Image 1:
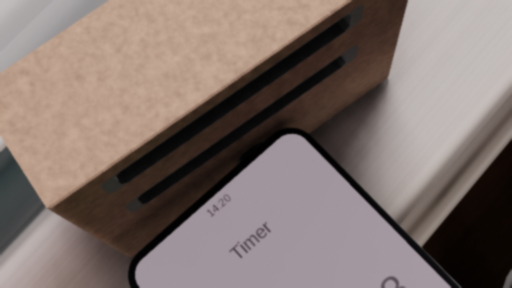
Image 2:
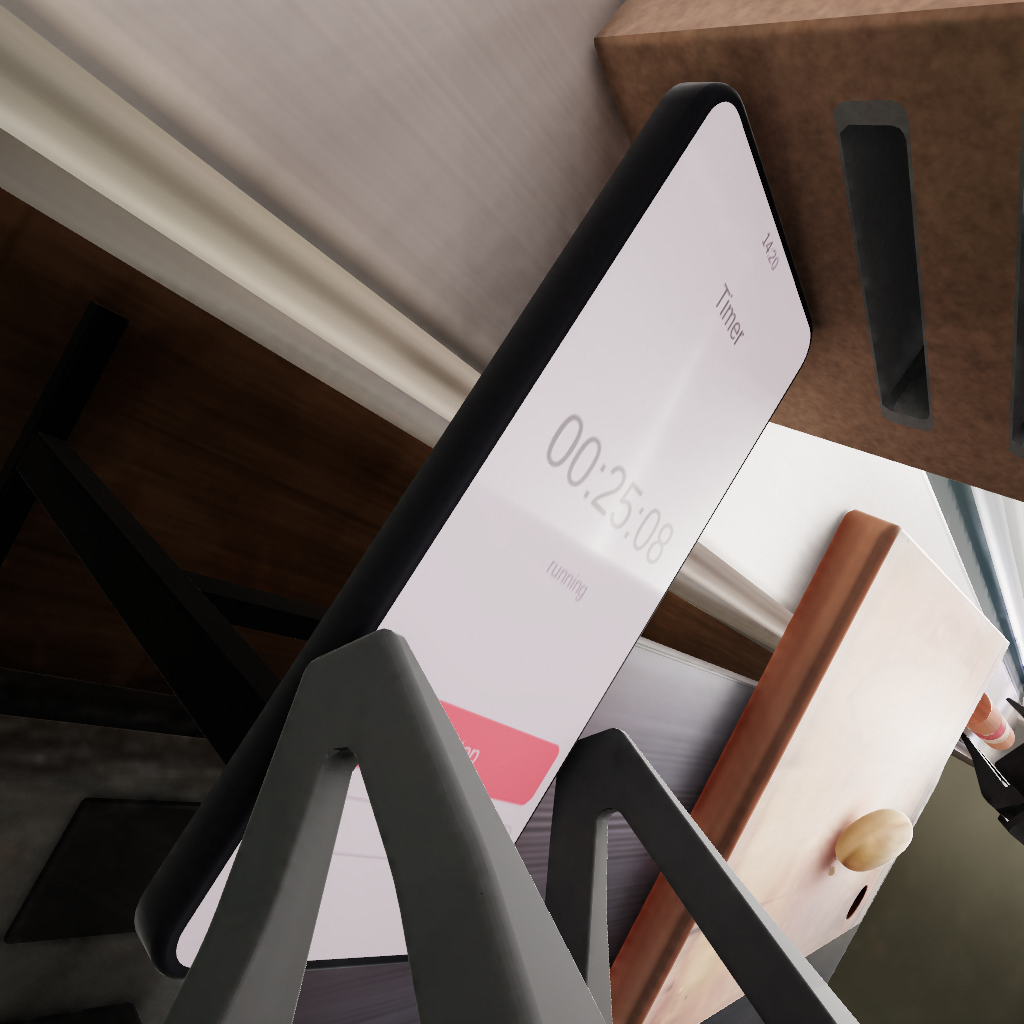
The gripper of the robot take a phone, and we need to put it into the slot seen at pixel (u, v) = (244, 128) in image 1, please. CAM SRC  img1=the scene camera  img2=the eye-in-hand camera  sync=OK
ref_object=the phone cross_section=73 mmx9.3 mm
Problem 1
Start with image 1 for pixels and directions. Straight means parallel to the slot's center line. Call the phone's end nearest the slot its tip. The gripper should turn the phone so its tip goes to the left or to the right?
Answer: So the tip goes to the right.

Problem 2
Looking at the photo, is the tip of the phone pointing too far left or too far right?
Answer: It's pointing too far left.

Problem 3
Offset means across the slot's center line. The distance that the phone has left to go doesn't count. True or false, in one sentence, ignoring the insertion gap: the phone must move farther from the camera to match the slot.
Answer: False, it must not move farther from the camera.

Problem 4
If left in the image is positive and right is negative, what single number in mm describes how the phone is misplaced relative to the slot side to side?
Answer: +21.0 mm
